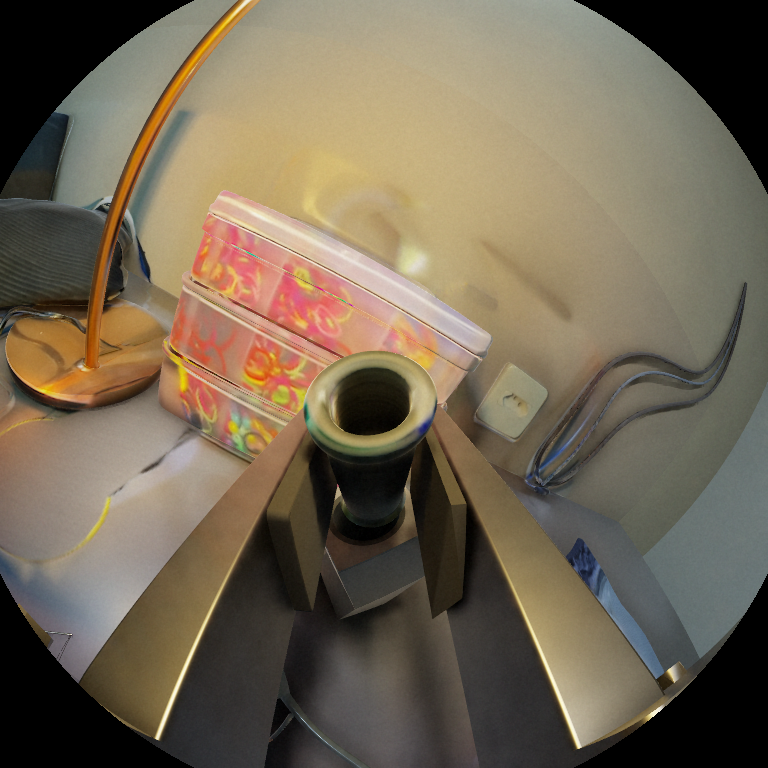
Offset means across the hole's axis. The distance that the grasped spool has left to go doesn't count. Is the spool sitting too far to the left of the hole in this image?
No
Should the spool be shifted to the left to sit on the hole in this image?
Yes
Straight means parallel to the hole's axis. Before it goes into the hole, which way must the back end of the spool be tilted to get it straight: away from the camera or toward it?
The back end must be tilted 23° away from the camera.
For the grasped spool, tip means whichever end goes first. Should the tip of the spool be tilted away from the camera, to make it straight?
No
